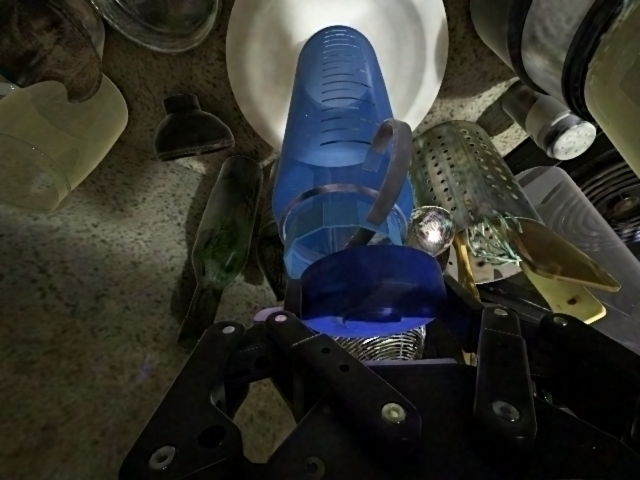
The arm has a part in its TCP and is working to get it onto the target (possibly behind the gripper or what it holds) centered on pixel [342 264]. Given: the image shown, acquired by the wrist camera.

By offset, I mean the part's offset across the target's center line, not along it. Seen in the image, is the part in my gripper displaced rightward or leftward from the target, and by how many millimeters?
Rightward, 13.4 mm
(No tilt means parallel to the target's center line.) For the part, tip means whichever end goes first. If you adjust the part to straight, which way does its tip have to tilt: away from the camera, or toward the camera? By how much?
Away from the camera, 5 degrees
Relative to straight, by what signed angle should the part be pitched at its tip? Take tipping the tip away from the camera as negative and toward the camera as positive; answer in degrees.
-5°
